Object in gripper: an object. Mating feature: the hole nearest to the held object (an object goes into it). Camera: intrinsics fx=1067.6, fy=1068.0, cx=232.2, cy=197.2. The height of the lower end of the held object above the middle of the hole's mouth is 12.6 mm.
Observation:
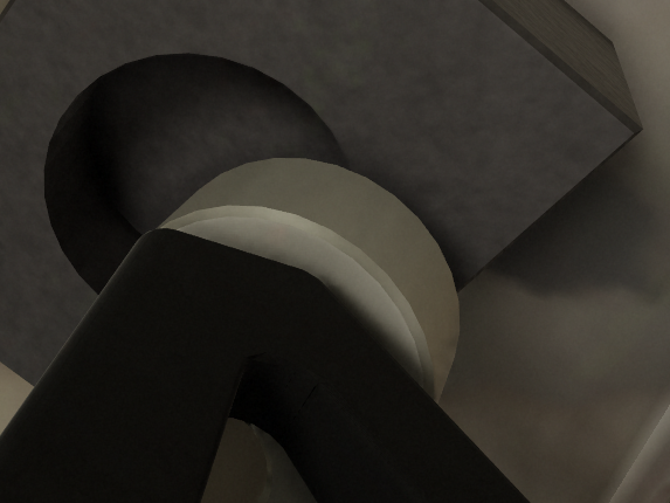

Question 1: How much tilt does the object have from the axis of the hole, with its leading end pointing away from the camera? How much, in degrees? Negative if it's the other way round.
1
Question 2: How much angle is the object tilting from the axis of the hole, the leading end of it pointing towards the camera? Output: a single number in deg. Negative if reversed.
-1
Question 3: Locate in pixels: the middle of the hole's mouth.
(196, 206)
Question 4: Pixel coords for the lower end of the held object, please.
(303, 304)
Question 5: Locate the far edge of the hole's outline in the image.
(154, 329)
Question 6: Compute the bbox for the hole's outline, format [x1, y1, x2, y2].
[44, 54, 357, 341]
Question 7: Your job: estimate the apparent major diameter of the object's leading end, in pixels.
313 px
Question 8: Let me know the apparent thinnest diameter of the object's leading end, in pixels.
262 px
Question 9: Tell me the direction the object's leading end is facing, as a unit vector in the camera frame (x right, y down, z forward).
[0.36, -0.36, 0.86]
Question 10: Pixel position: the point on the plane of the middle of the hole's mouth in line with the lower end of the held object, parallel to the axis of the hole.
(320, 240)
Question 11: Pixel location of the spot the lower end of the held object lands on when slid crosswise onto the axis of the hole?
(166, 266)
